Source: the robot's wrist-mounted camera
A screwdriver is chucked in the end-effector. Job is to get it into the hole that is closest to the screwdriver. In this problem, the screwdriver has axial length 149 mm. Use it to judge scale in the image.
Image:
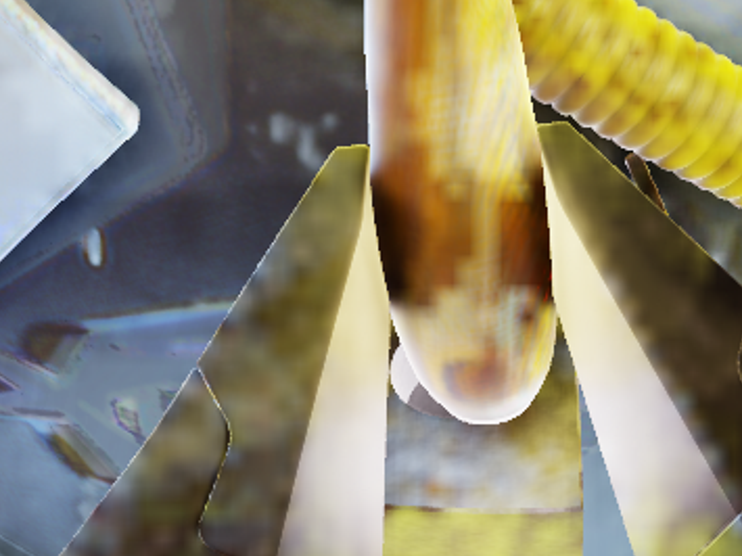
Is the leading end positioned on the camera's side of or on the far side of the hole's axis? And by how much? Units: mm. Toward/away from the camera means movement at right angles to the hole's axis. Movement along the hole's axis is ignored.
Camera's side, 9 mm
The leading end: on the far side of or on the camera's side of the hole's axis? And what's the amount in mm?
Camera's side, 9 mm
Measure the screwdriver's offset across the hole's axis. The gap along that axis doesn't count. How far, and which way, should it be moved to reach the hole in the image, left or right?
3 mm left
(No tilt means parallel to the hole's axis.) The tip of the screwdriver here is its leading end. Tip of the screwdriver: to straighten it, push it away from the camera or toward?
Away
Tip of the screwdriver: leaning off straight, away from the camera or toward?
Toward
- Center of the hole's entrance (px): [463, 362]
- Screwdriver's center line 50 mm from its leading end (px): [441, 80]
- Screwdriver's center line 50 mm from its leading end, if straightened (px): [443, 98]
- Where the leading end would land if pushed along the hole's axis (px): [493, 403]
